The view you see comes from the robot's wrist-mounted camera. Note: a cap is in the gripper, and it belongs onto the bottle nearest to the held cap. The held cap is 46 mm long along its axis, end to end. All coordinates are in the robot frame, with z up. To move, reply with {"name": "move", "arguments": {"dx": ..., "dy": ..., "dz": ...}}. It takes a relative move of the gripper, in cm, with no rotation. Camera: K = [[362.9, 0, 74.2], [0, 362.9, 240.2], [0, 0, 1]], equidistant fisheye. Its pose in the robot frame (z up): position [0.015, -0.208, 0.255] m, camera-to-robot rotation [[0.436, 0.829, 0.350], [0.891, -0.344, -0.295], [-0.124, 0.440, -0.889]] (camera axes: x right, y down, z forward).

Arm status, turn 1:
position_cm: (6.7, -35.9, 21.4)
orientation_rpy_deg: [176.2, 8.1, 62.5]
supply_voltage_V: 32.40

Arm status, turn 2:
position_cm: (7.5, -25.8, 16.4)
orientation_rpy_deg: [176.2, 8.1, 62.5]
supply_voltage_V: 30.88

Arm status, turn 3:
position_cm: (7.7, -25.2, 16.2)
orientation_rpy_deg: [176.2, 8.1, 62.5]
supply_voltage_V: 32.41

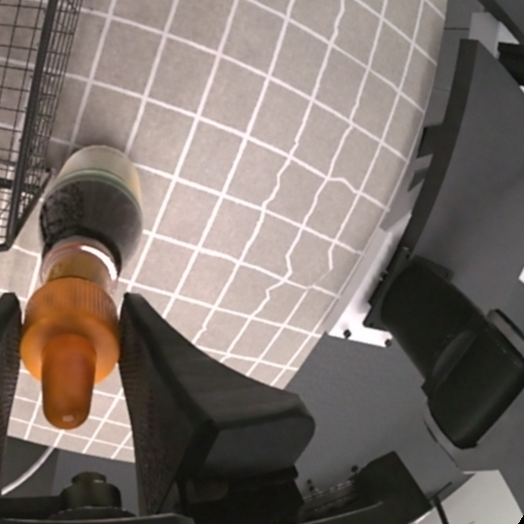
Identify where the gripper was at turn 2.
(7.5, -25.8, 16.4)
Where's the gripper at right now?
(7.7, -25.2, 16.2)
